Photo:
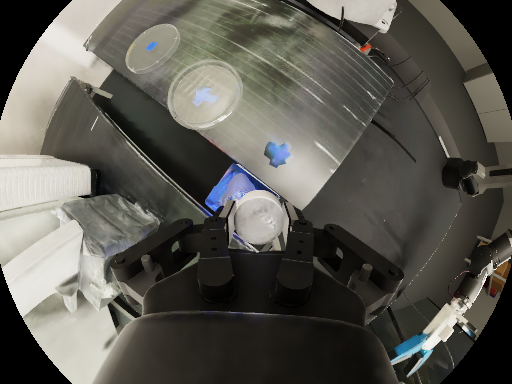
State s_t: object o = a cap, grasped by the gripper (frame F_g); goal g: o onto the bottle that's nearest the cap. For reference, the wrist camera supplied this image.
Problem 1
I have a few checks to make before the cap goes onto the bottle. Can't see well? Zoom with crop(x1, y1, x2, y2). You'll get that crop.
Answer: crop(200, 130, 330, 260)
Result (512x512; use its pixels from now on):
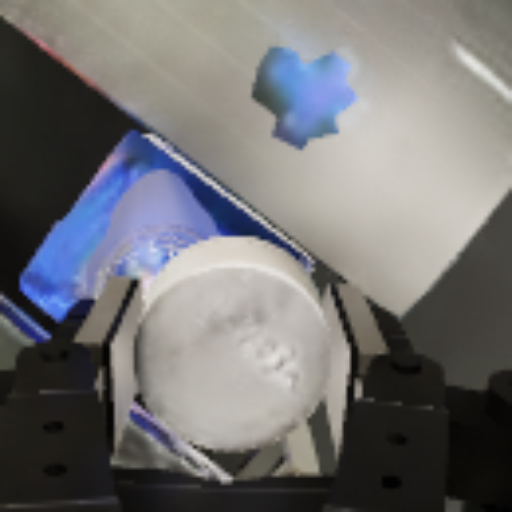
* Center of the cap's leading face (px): x=232, y=325
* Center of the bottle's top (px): x=155, y=311
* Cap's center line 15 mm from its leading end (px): x=232, y=348
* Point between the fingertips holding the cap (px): x=232, y=333
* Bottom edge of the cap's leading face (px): x=232, y=408
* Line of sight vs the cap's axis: 18°
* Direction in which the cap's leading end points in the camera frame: [0.02, -0.20, 0.98]
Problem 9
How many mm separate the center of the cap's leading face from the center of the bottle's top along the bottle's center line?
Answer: Hard to tell from nearly end-on: roughly 16 to 35 mm. A side view would settle it.
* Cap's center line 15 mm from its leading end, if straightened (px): x=232, y=342
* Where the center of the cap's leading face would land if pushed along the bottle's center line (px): x=233, y=304
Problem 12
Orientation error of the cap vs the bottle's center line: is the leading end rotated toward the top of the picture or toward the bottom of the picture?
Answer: Up
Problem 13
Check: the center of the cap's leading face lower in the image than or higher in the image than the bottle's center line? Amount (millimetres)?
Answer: 2 mm higher
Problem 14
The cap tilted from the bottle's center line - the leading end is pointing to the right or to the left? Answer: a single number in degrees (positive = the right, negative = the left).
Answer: 0
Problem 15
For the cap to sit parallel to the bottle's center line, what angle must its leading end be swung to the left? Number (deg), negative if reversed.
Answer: 0
